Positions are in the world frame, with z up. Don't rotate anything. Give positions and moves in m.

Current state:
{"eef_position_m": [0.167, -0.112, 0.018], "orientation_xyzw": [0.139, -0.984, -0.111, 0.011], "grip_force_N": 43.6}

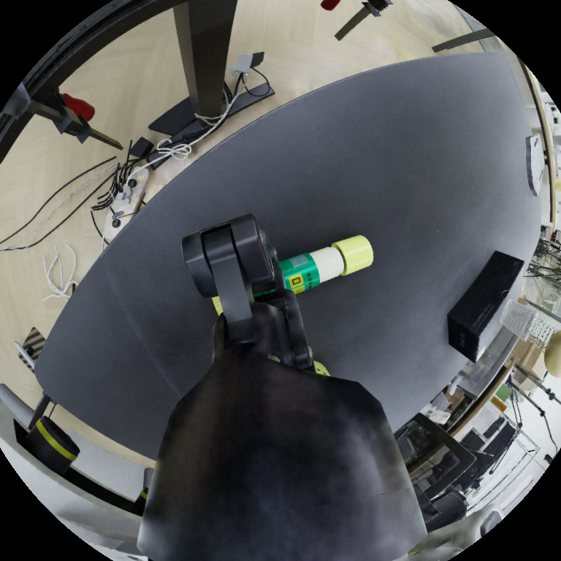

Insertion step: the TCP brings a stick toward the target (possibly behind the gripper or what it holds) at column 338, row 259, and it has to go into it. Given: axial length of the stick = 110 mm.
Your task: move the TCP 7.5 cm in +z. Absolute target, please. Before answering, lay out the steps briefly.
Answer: Now at [0.167, -0.112, 0.018]
Move by [0.000, 0.000, 0.075]
x: 0.167 + 0.000 = 0.167
y: -0.112 + 0.000 = -0.112
z: 0.018 + 0.075 = 0.093
So: [0.167, -0.112, 0.093]
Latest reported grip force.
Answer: 43.6 N
